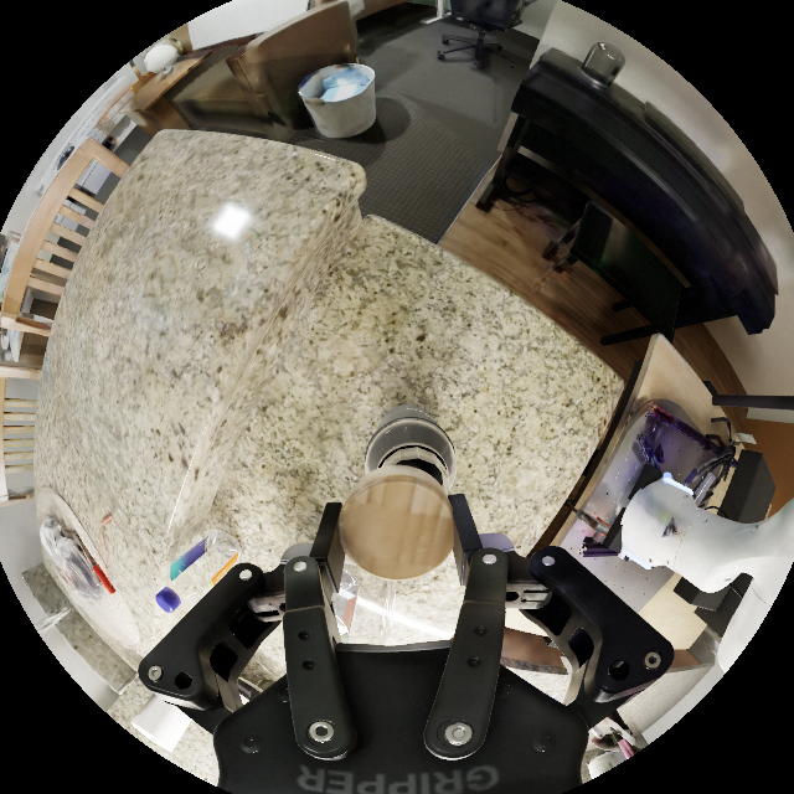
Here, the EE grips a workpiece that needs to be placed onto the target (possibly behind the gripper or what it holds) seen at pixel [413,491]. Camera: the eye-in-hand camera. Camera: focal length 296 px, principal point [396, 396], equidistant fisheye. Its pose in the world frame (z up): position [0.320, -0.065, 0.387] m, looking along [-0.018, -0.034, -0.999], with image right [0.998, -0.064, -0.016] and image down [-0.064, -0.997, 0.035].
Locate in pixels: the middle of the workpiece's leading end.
[398, 514]

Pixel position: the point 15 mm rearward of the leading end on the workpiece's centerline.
[397, 526]

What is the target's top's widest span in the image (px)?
75 px

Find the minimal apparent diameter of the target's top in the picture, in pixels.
69 px

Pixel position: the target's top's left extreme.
[375, 492]

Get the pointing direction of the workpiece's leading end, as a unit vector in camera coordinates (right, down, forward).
[0.02, 0.02, 1.00]

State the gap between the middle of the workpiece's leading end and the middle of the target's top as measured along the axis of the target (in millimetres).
27.7 mm

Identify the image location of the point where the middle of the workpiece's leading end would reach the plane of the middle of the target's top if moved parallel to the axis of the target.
[398, 494]

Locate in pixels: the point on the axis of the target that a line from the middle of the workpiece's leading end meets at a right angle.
[415, 511]

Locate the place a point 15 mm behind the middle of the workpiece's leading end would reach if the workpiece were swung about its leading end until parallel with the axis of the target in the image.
[397, 528]

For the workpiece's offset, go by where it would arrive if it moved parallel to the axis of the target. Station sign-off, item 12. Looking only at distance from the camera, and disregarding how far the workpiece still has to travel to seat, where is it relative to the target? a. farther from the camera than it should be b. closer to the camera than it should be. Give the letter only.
a

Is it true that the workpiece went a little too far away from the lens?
Yes

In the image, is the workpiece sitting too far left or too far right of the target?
Left

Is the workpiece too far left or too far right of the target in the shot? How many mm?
Left, 8.5 mm

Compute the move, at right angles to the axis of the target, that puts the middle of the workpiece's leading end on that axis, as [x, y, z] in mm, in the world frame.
[8.5, 1.1, 0.0]

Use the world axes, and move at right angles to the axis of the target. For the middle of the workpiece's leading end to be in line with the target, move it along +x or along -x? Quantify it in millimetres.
+x, 8.5 mm

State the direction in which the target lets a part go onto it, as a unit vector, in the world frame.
[0.00, 0.00, -1.00]

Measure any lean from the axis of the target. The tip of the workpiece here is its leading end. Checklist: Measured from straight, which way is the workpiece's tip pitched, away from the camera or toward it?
The tip is pitched 3° away from the camera.

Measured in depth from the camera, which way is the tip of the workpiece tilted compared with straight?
Away from the camera

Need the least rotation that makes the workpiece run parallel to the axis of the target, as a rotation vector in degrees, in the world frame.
[3, 0, 0]
